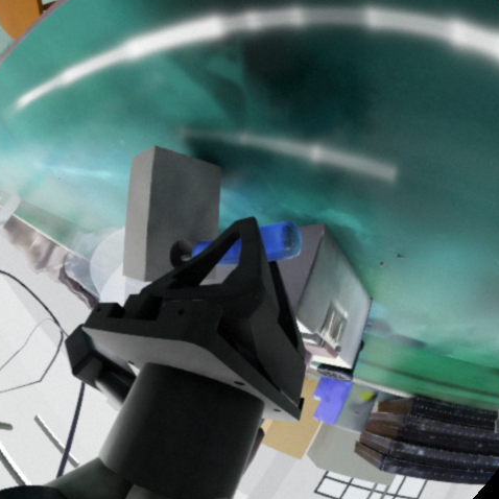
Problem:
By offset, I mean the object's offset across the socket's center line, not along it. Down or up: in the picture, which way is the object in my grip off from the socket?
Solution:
down

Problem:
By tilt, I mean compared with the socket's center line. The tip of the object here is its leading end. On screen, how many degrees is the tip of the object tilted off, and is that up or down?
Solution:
11°, down

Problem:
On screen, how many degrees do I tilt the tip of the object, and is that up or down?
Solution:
11°, up

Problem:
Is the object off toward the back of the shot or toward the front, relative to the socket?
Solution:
Toward the front

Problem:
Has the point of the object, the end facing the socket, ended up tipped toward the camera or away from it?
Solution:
Toward the camera
